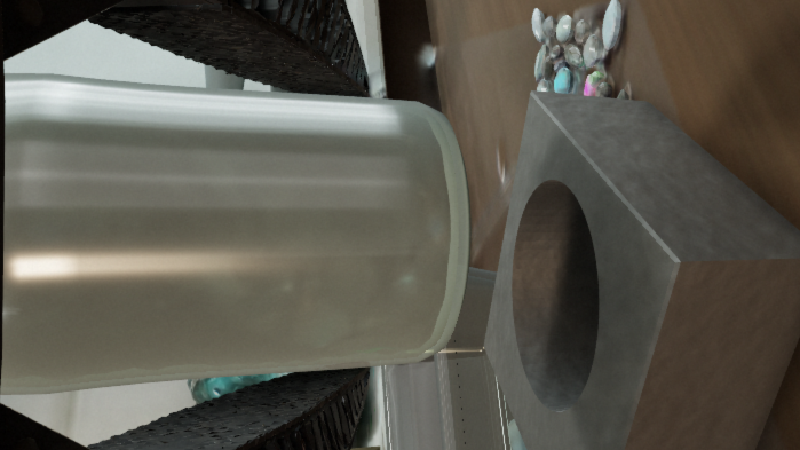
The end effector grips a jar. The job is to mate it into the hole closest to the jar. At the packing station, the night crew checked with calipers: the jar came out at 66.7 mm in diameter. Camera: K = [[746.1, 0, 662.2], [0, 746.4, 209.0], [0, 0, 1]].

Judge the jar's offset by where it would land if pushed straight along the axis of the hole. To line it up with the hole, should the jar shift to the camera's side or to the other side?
the other side
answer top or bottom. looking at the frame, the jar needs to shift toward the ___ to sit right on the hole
bottom
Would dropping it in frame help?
Yes
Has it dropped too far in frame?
No
